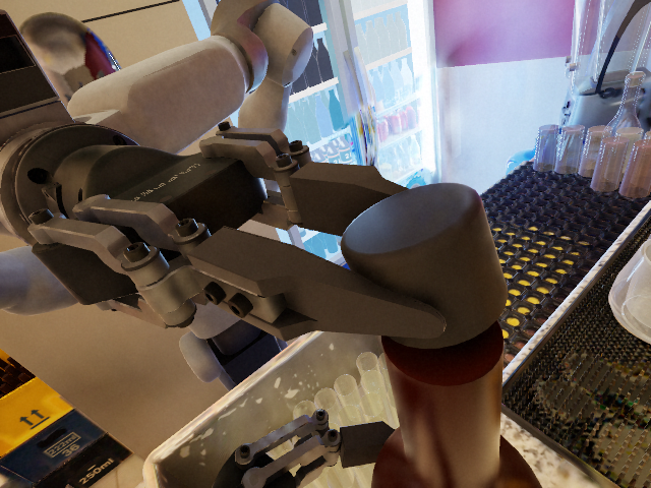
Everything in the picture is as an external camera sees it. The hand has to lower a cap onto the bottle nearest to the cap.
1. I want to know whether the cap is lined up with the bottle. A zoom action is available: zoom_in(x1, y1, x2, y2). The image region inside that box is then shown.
zoom_in(290, 178, 600, 488)
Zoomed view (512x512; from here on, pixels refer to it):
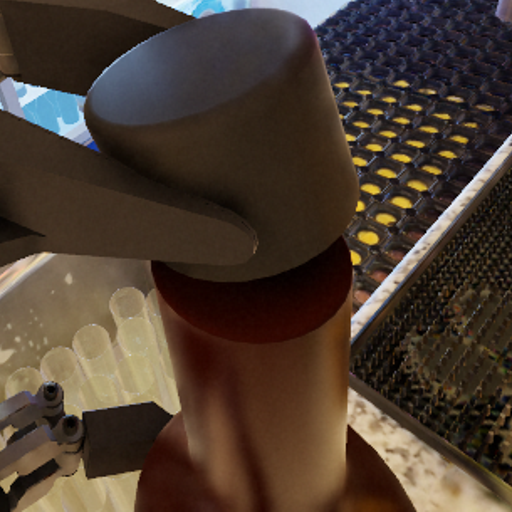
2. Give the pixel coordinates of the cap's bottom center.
(242, 199)
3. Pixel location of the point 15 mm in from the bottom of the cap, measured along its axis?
(208, 117)
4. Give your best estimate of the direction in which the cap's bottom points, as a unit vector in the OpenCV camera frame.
[0.44, 0.81, 0.38]
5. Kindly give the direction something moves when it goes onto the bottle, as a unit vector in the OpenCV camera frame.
[0.25, 0.80, 0.55]
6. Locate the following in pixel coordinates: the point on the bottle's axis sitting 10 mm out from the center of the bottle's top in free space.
(240, 202)
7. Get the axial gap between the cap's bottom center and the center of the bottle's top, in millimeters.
5
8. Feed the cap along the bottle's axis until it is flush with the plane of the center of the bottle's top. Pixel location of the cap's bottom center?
(244, 224)
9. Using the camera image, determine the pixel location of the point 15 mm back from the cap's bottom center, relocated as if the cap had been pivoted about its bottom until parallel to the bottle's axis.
(235, 119)
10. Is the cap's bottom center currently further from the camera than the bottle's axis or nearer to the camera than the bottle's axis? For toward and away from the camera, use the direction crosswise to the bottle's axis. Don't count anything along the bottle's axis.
Further
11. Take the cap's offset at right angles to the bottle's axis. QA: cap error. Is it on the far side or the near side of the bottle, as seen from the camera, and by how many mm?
Far side, 5 mm
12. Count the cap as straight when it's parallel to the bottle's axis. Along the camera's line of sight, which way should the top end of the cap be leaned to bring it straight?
Toward the camera
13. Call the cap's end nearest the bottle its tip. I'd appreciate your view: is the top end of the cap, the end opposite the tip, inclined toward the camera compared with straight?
No
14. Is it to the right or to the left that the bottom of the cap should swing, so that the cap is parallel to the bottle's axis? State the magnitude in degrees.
13° left
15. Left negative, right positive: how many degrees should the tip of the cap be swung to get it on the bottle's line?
-13°
